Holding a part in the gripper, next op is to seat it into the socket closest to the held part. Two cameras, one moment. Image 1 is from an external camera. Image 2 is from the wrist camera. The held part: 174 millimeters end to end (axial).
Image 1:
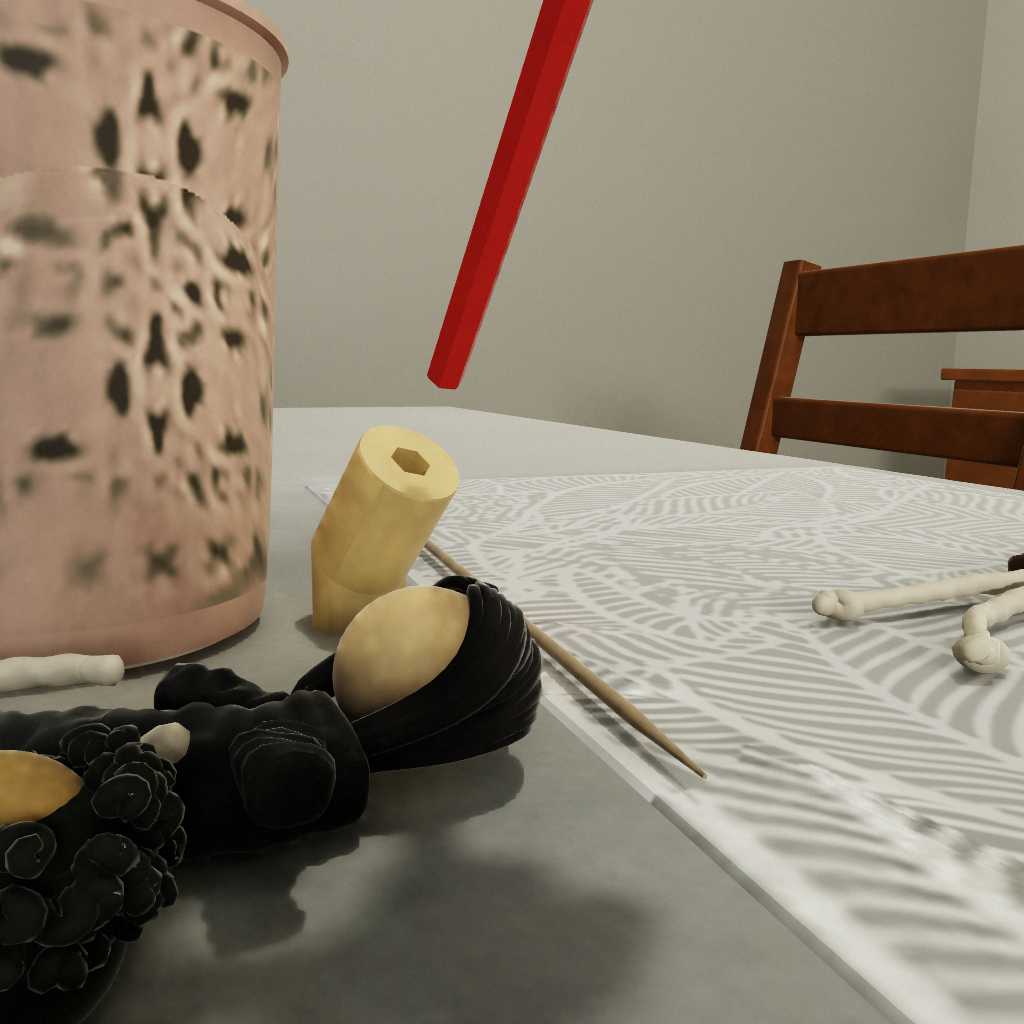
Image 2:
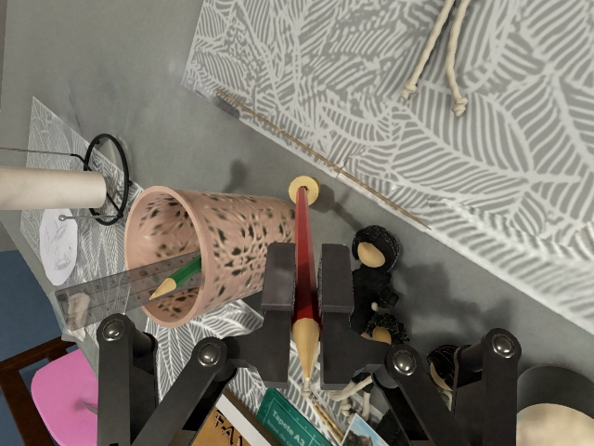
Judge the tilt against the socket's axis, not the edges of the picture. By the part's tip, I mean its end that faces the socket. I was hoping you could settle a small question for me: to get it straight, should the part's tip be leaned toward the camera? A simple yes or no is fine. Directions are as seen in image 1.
Yes
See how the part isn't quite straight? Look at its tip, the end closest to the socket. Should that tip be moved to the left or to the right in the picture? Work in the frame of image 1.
Left
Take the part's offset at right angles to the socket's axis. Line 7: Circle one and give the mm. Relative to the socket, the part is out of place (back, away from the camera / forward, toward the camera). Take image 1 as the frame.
Back, away from the camera, 2 mm
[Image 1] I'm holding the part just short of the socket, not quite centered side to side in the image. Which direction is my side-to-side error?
Leftward.
